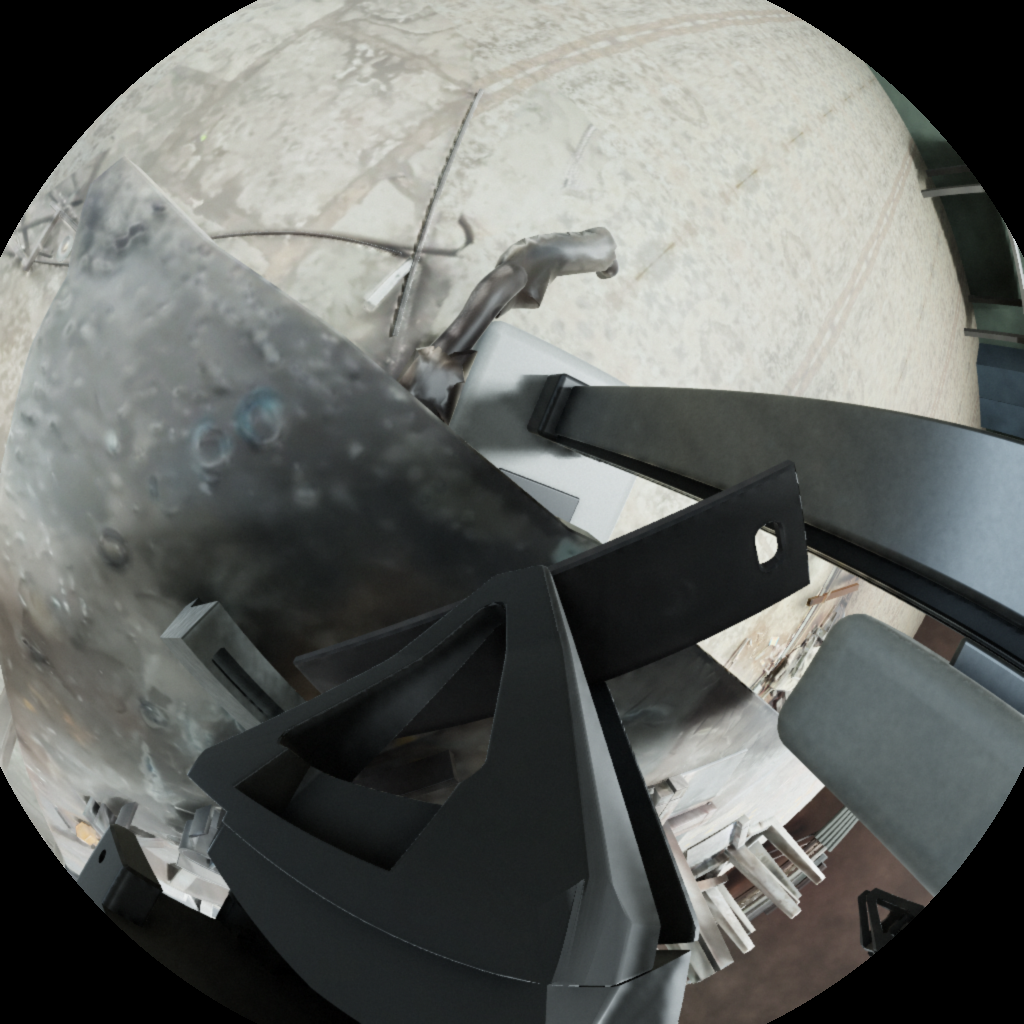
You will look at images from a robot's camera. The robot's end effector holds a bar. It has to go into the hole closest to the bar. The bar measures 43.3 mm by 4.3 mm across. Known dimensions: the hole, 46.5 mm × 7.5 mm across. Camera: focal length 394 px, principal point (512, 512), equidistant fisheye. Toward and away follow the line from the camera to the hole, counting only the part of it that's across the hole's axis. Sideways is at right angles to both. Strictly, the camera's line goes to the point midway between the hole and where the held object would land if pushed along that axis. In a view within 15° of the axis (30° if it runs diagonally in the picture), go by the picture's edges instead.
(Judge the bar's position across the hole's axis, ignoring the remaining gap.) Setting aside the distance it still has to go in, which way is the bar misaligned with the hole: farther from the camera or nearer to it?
Farther
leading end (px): (335, 703)
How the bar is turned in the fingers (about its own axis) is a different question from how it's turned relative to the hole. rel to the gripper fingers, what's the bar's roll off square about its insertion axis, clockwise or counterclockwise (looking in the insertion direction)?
clockwise
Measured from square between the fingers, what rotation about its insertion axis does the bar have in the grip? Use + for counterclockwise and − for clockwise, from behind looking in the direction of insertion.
-1.6°
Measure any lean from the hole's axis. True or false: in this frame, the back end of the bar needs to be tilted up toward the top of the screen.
False
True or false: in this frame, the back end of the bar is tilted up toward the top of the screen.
True
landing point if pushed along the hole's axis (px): (286, 695)
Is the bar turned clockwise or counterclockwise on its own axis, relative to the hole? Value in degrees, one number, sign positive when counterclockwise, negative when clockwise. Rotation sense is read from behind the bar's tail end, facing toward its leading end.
-1.2
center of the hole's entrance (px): (256, 696)
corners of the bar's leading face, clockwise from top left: (296, 655), (374, 735), (371, 744), (291, 664)
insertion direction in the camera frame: [-0.87, 0.25, 0.43]
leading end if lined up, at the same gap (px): (301, 706)
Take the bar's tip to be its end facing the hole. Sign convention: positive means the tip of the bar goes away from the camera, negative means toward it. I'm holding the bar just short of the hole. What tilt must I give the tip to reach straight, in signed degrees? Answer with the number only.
8.8
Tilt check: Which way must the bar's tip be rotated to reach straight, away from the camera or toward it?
The tip must be rotated 8.8° away from the camera.
